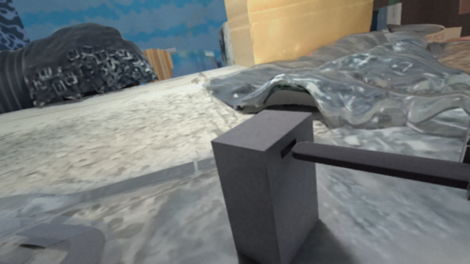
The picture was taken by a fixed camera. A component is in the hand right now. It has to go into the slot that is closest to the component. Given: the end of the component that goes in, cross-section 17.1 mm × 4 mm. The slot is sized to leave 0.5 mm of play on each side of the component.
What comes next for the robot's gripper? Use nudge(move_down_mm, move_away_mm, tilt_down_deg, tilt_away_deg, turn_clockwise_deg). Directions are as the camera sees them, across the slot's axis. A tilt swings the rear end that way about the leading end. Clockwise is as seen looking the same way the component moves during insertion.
nudge(0.2, 0.3, 1, -5, -4)
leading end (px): [293, 148]
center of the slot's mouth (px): [288, 148]
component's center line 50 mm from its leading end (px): [401, 165]
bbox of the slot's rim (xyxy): [280, 137, 296, 159]
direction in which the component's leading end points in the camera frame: [-0.81, -0.11, 0.57]
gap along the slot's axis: 3.3 mm
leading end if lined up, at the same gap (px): [294, 149]
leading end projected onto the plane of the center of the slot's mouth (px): [288, 147]
